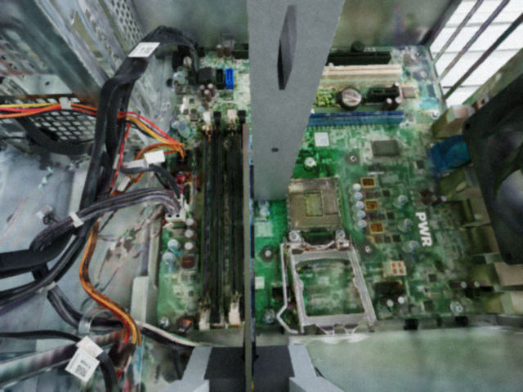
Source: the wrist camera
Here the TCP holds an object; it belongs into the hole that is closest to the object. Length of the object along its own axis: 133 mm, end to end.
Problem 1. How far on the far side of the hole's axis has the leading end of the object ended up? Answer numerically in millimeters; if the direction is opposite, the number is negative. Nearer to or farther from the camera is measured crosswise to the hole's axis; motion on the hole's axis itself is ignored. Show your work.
Leading end at (247, 137), hole at (286, 55)
Gap along the axis ≈ 28.5 mm
Pushed straight in, it lands at (245, 53)
Its miss has a component of 4.8 px towards the camera
Scale that way ≈ 2.61 px/mm
Offset = 4.8 / 2.61 = 1.8 mm
Answer: -1.8

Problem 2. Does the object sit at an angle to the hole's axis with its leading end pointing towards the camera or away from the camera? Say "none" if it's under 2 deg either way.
Towards

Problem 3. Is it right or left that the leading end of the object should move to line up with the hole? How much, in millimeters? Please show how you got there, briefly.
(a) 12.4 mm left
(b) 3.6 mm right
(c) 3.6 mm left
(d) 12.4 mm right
Leading end at (247, 137), hole at (286, 55)
Gap along the axis ≈ 28.5 mm
Pushed straight in, it lands at (245, 53)
Its miss has a component of 41.0 px left
Scale that way ≈ 3.31 px/mm
Offset = 41.0 / 3.31 = 12.4 mm
Answer: d

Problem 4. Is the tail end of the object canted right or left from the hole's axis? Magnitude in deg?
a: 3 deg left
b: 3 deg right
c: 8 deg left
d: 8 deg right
a
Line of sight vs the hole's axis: 45 deg
